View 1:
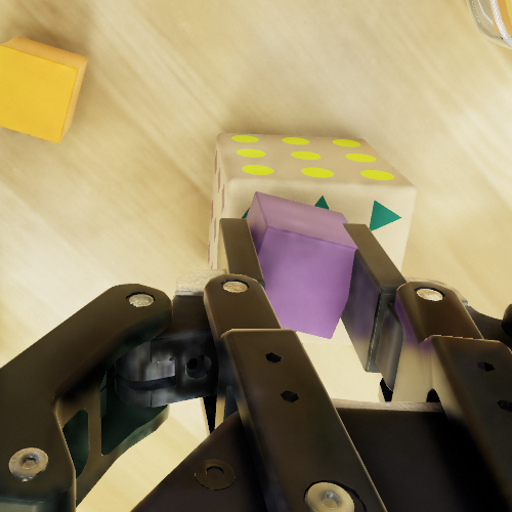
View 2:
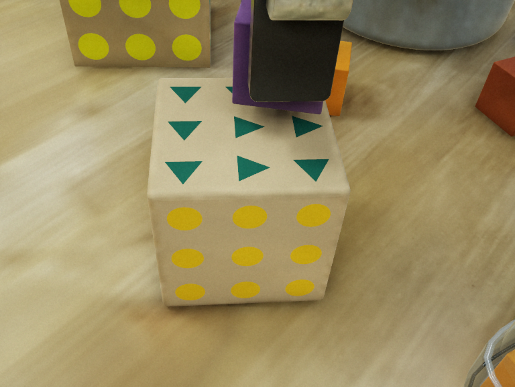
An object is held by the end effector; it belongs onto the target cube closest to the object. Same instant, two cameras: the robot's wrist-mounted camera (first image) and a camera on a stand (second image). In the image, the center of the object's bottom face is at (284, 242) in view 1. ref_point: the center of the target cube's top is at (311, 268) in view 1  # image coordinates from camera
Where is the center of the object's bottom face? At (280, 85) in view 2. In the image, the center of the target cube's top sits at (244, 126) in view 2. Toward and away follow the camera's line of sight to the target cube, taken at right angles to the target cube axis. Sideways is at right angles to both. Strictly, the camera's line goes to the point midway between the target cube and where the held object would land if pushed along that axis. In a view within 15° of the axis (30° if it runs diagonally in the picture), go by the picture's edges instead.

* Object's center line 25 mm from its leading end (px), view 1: (300, 284)
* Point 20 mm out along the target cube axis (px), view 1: (327, 302)
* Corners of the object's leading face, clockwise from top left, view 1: (255, 190), (343, 212), (311, 292), (227, 271)
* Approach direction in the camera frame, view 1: [0.04, -0.38, 0.93]
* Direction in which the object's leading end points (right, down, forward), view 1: [0.05, -0.37, 0.93]
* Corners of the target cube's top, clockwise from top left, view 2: (157, 75), (319, 75), (352, 189), (146, 194)
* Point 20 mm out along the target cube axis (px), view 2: (247, 67)
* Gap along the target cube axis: 0.007 m
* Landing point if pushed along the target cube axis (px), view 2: (278, 104)
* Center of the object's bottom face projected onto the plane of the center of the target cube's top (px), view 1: (280, 232)
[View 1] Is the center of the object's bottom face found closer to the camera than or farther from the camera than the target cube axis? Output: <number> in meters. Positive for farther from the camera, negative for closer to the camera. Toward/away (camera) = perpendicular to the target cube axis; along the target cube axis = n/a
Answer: -0.015
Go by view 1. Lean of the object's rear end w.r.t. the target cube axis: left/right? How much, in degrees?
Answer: 0 degrees
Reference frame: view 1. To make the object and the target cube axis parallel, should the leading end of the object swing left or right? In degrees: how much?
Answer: 0 degrees
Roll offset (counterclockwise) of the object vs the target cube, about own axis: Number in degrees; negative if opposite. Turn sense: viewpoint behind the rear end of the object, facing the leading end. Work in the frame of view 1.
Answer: -12
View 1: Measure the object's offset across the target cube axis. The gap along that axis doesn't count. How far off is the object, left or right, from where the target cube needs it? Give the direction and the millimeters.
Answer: 4 mm left
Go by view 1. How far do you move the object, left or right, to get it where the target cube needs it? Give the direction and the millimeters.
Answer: 4 mm right
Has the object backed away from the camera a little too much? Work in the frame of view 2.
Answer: Yes
